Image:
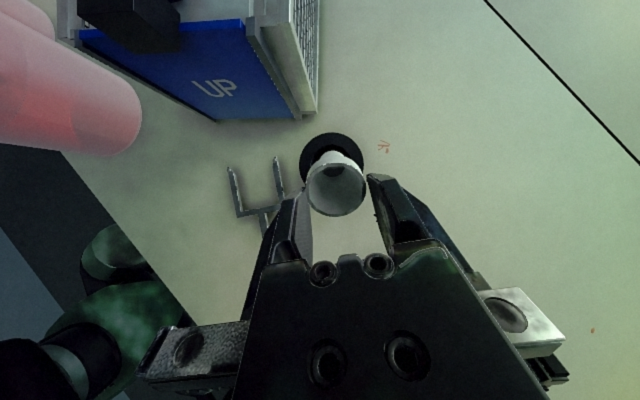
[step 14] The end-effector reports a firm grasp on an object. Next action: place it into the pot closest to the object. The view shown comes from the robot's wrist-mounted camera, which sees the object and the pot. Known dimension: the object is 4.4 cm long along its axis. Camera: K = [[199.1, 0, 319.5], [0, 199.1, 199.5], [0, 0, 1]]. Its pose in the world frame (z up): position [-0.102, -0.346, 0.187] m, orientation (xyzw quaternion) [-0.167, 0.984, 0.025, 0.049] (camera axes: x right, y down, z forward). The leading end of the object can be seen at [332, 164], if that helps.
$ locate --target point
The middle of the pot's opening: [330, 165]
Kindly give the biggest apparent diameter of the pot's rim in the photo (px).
40
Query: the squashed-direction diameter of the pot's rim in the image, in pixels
39
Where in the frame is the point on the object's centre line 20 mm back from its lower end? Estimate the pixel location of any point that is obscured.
[333, 174]
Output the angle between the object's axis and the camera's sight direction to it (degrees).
19
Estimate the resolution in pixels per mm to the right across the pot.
1.3
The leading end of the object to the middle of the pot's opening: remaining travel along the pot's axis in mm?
Unclear from nearly end-on: about 1 to 18 mm. A look from the side would settle it.
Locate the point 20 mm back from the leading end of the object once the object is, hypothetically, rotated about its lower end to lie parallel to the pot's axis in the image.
[331, 159]
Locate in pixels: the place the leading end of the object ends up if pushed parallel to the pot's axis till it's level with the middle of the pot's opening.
[332, 165]
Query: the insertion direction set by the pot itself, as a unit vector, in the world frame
[0.00, 0.00, -1.00]
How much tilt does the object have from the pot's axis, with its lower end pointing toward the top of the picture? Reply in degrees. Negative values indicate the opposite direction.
27
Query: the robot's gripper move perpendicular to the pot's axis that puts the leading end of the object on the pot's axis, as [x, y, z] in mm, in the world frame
[1.7, 0.0, 0.0]
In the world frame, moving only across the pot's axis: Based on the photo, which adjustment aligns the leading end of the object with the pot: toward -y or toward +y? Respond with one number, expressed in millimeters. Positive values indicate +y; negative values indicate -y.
0
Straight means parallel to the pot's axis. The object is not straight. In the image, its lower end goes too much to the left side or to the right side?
left
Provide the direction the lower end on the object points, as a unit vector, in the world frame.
[0.22, -0.41, -0.88]
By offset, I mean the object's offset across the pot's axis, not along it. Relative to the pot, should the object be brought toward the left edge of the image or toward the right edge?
It should be brought toward the left edge.
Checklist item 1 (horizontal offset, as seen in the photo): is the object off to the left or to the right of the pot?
Right
